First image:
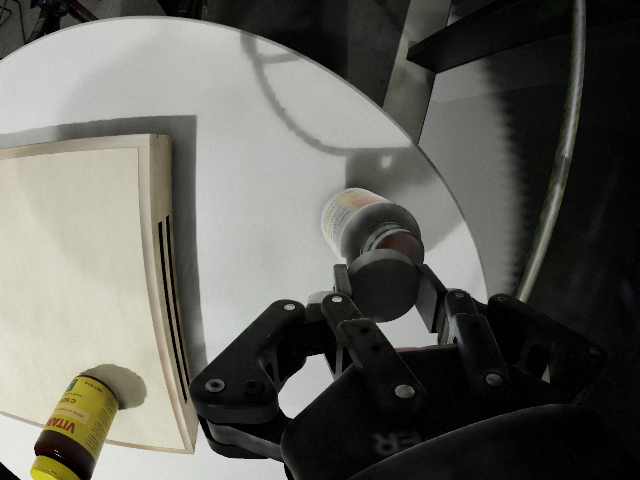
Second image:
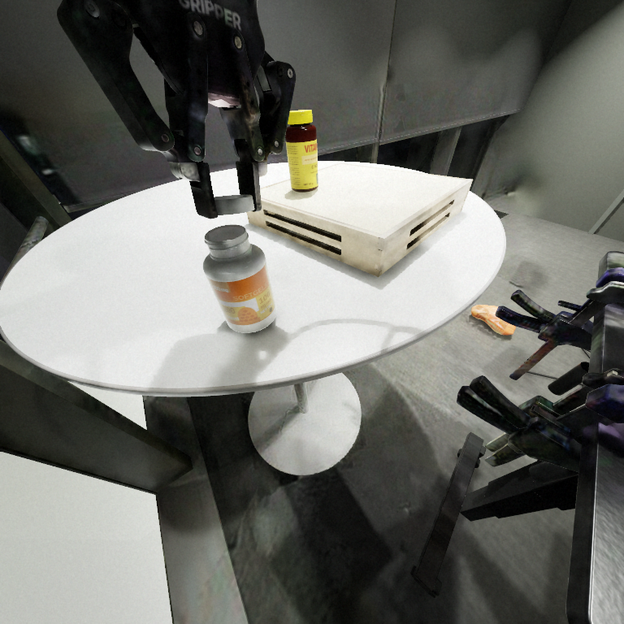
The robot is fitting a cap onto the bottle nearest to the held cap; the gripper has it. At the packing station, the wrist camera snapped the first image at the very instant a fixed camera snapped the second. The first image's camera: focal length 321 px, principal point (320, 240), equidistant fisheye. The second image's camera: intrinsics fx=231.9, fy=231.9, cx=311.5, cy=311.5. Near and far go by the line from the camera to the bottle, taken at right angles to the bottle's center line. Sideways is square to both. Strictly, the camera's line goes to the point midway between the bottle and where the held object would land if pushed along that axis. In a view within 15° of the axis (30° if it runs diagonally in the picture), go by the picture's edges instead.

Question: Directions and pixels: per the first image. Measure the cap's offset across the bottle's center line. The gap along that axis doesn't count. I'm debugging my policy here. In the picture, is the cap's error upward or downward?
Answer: Downward
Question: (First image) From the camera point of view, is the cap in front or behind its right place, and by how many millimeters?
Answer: In front, 5.6 mm
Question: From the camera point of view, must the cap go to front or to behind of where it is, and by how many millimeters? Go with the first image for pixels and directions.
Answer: To behind, 5.6 mm
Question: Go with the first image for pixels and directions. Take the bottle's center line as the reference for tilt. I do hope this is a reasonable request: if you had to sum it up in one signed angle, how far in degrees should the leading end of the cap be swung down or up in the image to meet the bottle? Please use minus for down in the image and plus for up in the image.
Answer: -11°
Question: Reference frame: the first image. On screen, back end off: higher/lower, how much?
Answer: Lower, 11°
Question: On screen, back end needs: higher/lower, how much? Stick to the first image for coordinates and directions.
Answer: Higher, 11°
